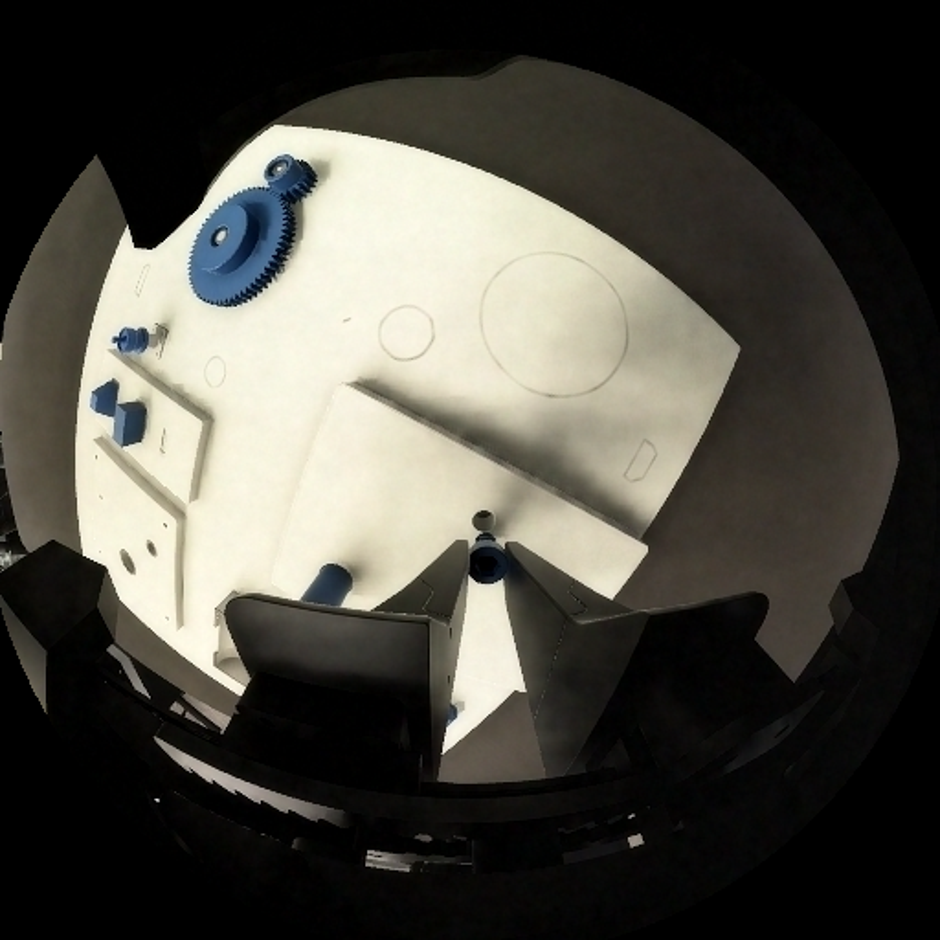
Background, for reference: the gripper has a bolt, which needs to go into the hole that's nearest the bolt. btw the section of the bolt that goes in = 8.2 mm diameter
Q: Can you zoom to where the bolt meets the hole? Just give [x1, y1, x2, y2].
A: [370, 440, 560, 630]
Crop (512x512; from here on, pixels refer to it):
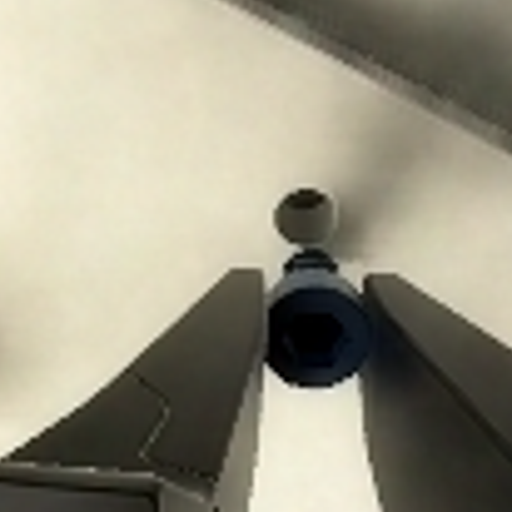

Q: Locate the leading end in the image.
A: [310, 274]

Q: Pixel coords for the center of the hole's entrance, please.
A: [305, 218]

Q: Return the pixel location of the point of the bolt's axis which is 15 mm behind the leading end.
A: [312, 305]

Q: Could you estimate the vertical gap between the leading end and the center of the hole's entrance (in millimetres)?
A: 5

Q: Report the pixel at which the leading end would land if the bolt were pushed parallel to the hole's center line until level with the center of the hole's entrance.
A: [308, 259]

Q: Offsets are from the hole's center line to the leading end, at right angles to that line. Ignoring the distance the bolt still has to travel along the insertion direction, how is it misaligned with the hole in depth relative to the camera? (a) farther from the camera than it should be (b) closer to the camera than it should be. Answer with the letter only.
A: a

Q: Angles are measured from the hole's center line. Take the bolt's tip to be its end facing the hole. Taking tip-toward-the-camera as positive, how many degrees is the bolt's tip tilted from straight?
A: -11.5 degrees

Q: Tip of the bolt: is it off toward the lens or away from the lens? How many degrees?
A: Away from the lens, 11.5°
